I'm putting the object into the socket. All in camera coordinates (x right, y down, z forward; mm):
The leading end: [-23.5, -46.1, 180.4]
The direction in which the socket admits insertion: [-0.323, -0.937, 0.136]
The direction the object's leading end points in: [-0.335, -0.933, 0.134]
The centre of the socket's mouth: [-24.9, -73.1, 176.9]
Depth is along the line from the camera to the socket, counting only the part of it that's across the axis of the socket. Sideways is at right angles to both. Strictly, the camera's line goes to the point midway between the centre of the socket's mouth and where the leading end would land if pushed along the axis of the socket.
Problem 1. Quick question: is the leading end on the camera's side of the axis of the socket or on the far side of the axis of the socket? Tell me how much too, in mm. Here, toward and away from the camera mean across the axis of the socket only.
7.1 mm to the far side

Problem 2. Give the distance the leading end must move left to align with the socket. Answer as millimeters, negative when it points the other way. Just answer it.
-7.3

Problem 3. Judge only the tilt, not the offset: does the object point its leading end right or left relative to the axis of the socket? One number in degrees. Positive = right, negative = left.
-1
